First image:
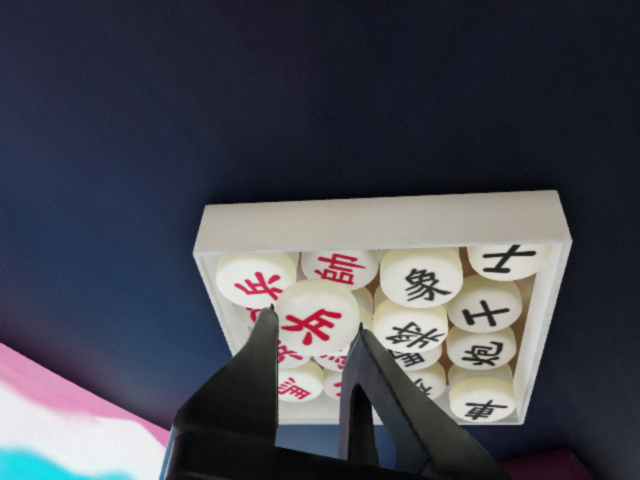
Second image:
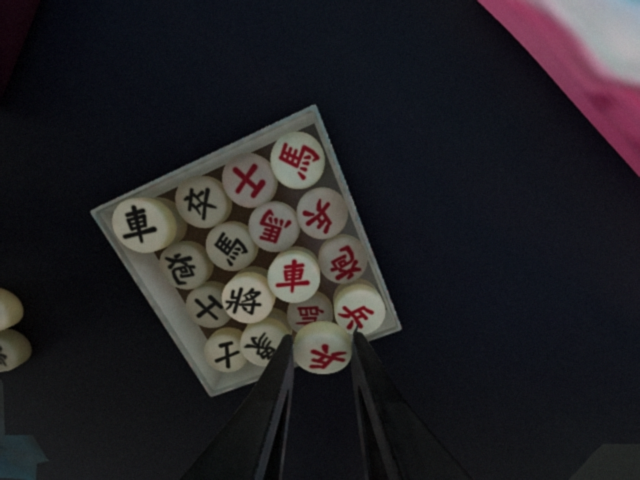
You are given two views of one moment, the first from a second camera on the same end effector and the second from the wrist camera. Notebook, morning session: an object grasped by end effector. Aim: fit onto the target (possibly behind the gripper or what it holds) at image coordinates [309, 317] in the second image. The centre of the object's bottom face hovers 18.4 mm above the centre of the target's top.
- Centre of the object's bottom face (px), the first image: (316, 308)
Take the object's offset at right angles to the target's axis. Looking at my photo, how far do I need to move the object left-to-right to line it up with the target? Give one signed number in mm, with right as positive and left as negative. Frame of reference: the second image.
-7.1 mm
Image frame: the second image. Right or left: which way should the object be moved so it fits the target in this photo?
left
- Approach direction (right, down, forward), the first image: [0.06, -0.73, 0.68]
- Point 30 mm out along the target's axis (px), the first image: (335, 344)
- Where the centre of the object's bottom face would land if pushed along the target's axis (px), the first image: (319, 264)
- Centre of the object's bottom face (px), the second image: (322, 339)
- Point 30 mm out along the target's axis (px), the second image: (306, 356)
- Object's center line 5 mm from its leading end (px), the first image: (316, 318)
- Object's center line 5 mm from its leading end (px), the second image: (322, 348)
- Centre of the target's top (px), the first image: (339, 269)
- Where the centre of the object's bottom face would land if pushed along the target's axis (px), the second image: (322, 318)
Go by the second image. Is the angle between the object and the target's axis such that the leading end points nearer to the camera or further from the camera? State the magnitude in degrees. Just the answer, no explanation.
12° nearer
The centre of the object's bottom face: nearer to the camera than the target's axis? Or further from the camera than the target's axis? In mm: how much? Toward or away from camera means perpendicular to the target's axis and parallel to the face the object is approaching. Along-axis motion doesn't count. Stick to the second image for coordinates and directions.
0.0 mm
